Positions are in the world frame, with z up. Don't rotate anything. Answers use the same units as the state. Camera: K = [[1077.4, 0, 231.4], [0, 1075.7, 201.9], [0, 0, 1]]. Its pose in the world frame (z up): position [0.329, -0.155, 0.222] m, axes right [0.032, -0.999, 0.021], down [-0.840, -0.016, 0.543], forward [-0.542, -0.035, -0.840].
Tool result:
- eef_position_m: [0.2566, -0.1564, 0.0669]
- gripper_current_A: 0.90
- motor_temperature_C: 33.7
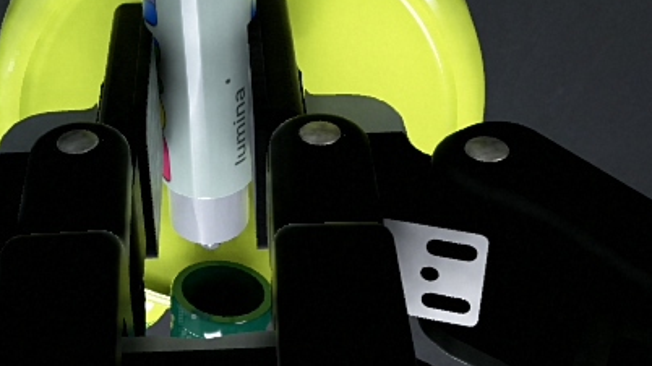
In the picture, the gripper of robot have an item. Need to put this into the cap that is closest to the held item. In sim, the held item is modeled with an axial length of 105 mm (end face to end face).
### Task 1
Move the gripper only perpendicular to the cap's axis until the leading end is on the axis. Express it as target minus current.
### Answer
[-0.0002, -0.0029, 0.0030]
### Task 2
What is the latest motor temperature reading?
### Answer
33.7 C
